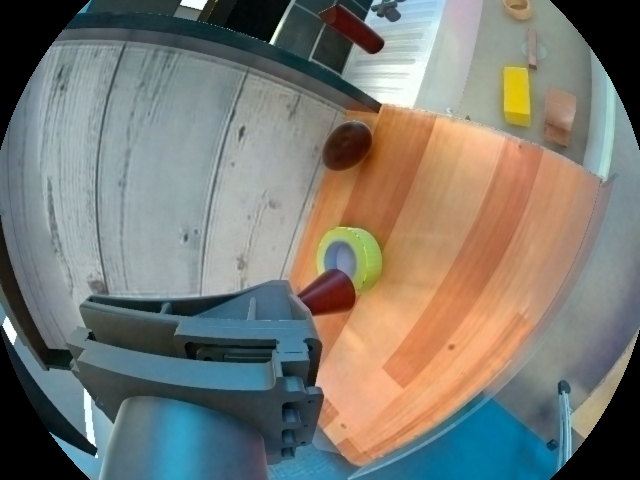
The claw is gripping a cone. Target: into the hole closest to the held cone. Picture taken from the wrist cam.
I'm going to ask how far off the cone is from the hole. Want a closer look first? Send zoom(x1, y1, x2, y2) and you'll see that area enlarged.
zoom(250, 190, 440, 380)
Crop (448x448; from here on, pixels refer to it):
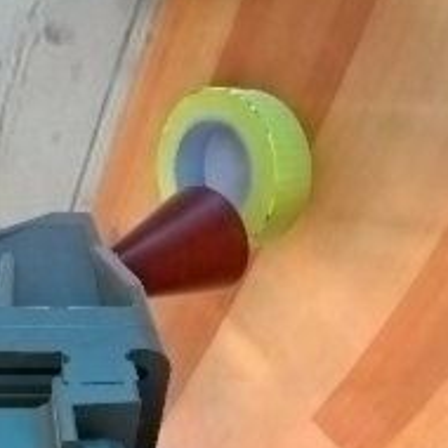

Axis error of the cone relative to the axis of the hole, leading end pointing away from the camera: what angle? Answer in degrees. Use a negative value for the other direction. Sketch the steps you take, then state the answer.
Leading end at (205, 238)
30 mm back along its center line: (142, 264)
If it were straight, that would be at (136, 250)
The difference has a component of 3.2 px closer to the camera
At about 1.95 px/mm, that's 3.2 / 1.95 = 1.6 mm
Its tail end leans asin(1.6 / 30) = 3° that way, so its leading end points farther from the camera
Answer: 3

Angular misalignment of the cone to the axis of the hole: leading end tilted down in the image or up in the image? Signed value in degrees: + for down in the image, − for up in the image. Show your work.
Leading end at (205, 238)
30 mm back along its center line: (142, 264)
If it were straight, that would be at (136, 250)
The difference has a component of 14.3 px down in the image
At about 3.18 px/mm, that's 14.3 / 3.18 = 4.5 mm
Its tail end leans asin(4.5 / 30) = 9° that way, so its leading end points up in the image
Answer: -9

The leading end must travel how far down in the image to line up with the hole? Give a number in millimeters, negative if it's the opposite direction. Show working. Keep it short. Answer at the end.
Leading end at (205, 238), hole at (209, 171)
Gap along the axis ≈ 16.6 mm
Pushed straight in, it lands at (237, 232)
Its miss has a component of 64.1 px down in the image
Scale that way ≈ 2.65 px/mm
Offset = 64.1 / 2.65 = 24.2 mm
Answer: -24.2

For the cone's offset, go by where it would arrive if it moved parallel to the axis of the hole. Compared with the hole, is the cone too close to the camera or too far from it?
Too close

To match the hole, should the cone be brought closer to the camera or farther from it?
Farther

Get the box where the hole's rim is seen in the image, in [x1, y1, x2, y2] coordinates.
[174, 119, 249, 223]

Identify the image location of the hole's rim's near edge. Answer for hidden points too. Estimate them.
(249, 163)

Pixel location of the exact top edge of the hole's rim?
(202, 119)

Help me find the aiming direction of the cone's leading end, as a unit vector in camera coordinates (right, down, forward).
[0.69, -0.12, 0.71]

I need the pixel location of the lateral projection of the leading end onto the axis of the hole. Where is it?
(177, 173)
